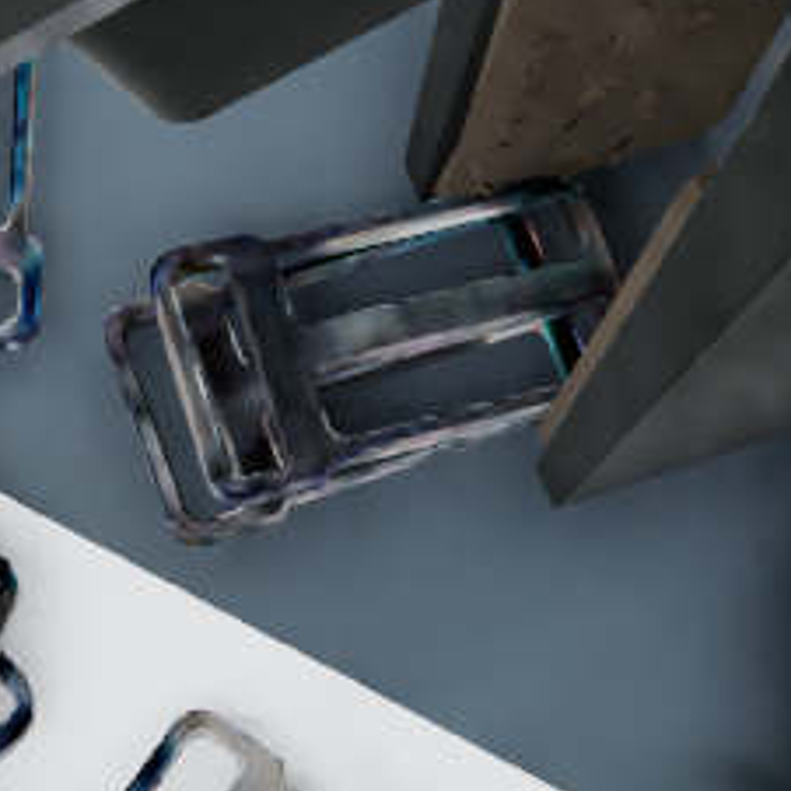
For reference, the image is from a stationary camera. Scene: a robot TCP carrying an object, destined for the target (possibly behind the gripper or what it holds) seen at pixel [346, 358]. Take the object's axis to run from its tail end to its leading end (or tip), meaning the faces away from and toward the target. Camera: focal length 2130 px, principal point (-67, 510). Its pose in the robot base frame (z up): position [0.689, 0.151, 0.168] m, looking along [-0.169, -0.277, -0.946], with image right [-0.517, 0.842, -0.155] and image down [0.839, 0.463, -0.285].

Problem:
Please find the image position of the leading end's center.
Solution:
(395, 334)
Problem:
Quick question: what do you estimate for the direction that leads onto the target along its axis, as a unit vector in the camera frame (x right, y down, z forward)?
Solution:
[0.15, 0.29, 0.95]
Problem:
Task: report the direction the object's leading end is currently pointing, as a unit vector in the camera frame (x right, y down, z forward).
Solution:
[0.07, 0.30, 0.95]
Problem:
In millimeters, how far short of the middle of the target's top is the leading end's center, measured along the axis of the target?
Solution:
2.0 mm
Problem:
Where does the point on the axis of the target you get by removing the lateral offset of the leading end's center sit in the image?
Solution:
(346, 349)
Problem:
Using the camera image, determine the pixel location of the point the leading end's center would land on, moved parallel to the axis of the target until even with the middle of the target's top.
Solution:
(393, 343)
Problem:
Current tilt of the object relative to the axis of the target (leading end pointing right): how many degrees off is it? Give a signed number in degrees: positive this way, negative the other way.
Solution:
-5
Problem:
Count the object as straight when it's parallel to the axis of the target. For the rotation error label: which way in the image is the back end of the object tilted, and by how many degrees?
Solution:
Right, 5°
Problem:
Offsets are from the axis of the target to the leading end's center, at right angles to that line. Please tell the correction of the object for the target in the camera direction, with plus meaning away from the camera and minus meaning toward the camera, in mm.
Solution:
-1.7 mm
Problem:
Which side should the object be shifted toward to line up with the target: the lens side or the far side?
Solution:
the lens side
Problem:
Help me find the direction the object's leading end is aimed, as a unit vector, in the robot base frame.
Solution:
[0.06, -0.07, -1.00]
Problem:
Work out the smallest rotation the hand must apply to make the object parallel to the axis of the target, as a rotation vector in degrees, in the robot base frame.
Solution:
[4, 3, 0]
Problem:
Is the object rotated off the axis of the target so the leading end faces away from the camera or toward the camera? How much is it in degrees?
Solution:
toward, 2°
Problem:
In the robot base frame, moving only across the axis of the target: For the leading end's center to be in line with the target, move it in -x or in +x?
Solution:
+x
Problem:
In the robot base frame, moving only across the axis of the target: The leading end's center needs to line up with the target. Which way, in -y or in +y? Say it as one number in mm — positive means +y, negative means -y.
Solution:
-2.7
